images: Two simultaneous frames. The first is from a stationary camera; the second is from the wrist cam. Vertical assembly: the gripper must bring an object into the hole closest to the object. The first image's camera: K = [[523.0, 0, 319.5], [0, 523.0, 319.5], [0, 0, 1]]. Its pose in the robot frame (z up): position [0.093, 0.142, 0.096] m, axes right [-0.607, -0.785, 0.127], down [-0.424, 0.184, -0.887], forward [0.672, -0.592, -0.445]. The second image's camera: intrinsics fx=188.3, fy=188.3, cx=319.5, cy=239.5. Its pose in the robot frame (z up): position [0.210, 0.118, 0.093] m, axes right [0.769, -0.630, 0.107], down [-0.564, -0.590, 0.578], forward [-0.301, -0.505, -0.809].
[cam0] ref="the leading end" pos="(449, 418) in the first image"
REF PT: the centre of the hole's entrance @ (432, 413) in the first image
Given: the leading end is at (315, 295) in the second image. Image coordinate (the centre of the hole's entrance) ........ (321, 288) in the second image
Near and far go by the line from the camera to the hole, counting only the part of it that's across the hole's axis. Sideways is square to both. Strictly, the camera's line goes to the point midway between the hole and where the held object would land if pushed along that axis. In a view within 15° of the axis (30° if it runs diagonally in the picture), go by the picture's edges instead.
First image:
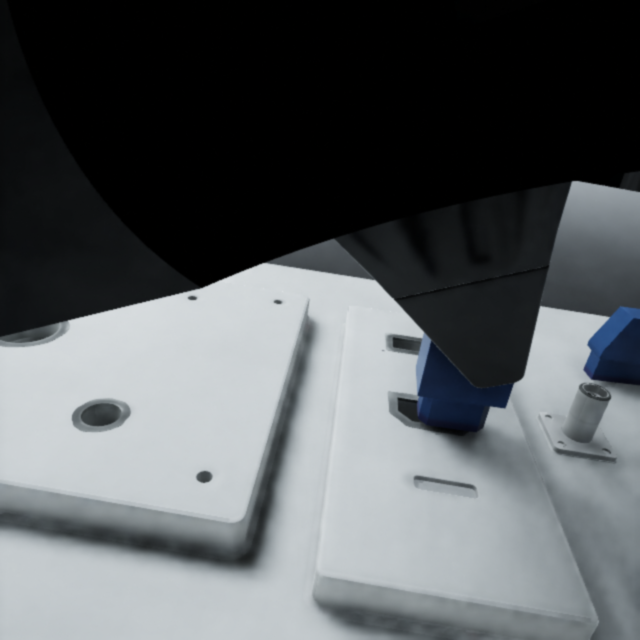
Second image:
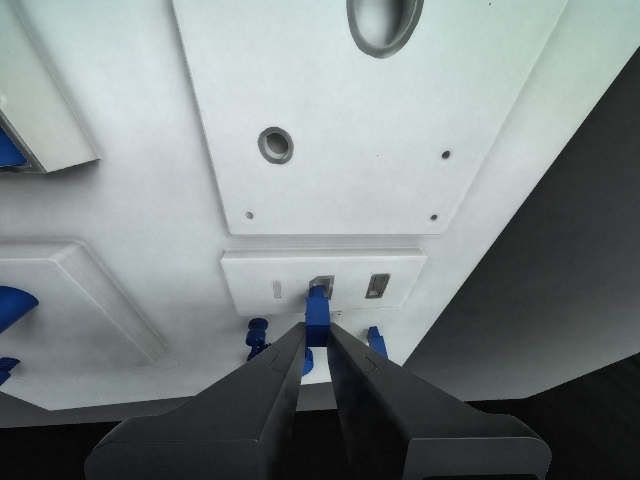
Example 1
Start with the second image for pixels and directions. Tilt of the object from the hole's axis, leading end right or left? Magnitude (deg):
right, 4°
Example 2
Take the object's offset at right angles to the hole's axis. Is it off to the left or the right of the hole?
left
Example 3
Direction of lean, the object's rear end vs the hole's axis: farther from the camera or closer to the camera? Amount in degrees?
closer, 2°
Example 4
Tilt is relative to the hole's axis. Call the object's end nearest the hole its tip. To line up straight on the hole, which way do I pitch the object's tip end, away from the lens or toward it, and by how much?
Toward the lens, 2°
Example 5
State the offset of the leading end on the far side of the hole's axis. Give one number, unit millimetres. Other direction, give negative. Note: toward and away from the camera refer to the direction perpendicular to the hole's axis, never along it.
+3.5
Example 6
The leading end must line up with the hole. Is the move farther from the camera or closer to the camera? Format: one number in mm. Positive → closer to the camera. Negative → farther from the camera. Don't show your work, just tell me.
+3.5
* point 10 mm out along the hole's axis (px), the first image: (440, 382)
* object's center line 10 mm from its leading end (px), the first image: (458, 388)
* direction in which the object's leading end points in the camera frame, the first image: [-0.09, 0.86, 0.51]
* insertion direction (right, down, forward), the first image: [-0.13, 0.89, 0.44]
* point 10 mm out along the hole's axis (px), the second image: (322, 302)
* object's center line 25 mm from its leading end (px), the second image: (316, 333)
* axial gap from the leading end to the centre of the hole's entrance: 1.5 mm
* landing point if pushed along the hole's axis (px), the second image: (315, 293)
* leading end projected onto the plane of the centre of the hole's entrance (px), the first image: (448, 423)
